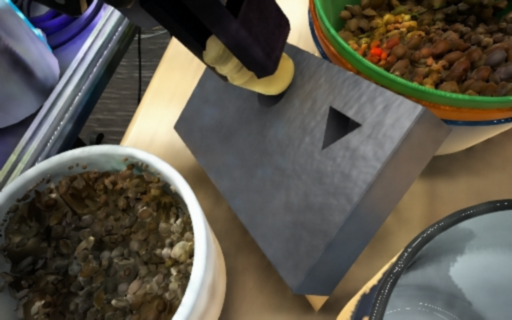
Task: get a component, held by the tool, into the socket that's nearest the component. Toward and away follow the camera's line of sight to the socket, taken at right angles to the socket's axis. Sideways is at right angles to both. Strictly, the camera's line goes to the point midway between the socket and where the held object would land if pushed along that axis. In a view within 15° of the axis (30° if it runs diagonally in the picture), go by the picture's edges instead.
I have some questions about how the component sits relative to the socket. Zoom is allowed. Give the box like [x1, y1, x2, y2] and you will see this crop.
[180, 0, 370, 190]
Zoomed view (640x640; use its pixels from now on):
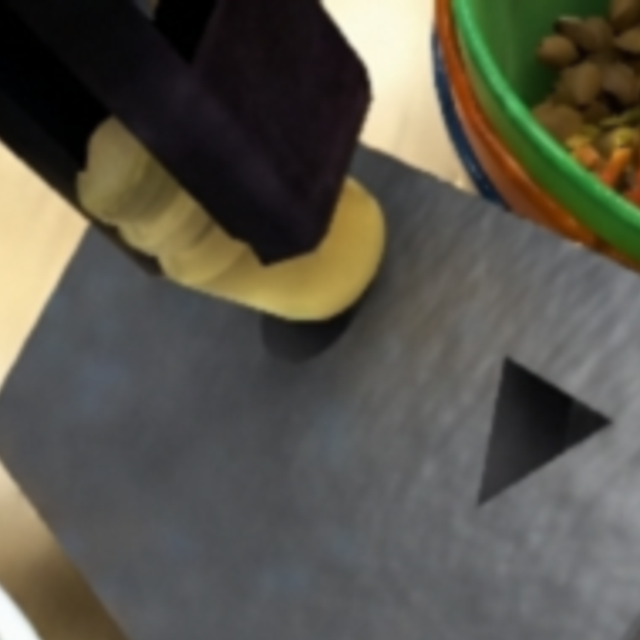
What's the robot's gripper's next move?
Tilt the component's back end 7.3 degrees up in the image and 5.0 degrees away from the camera, pivoting on its leading end. Shift the component 3.8 mm down in the image and 4.0 mm away from the camera. Then push it straight in.
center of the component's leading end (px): (339, 256)
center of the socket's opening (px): (317, 287)
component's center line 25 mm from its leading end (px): (141, 176)
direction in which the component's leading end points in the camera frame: [0.73, 0.13, 0.67]
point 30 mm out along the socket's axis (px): (85, 151)
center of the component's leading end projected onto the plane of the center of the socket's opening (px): (356, 266)
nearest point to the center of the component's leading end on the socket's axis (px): (300, 277)
